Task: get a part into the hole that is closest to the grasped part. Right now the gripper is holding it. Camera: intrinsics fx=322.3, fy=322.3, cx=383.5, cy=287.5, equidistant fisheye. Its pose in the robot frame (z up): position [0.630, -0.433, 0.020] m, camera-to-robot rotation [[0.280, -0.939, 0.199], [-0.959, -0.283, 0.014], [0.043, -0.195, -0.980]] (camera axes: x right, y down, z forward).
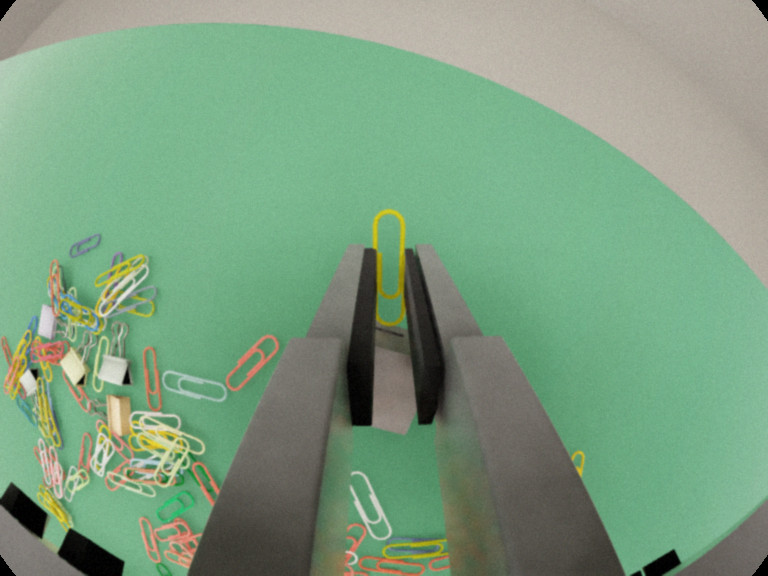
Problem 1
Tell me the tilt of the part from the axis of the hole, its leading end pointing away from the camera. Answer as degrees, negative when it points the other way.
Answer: 8
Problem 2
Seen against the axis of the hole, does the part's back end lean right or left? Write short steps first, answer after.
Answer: Leading end at [389, 326]
30 mm back along its center line: [391, 220]
If it were straight, that would be at [421, 222]
The difference has a component of 28.6 px left
At about 4.12 px/mm, that's 28.6 / 4.12 = 6.9 mm
Its back end leans asin(6.9 / 30) = 13° that way, so its leading end points right
Answer: left
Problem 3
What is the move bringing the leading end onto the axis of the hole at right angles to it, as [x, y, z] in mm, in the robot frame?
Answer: [-0.3, -0.3, 0.5]
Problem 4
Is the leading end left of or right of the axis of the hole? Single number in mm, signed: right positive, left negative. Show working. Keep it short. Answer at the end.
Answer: Leading end at [389, 326], hole at [388, 331]
Gap along the axis ≈ 1.4 mm
Pushed straight in, it lands at [387, 330]
Its miss has a component of 1.3 px left
Scale that way ≈ 3.59 px/mm
Offset = 1.3 / 3.59 = 0.4 mm
Answer: -0.4
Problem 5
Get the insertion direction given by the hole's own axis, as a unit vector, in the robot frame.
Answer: [-0.85, 0.00, -0.53]
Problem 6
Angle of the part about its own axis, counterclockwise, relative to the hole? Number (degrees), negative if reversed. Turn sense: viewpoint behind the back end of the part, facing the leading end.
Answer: 5
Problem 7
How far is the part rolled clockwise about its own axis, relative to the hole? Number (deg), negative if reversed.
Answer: -5
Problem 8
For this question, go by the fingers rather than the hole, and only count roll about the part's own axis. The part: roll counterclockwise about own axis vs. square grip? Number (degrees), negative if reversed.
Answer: -3
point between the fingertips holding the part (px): [389, 269]
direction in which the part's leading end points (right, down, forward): [-0.01, 0.89, 0.46]
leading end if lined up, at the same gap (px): [390, 327]
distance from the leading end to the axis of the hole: 0.6 mm
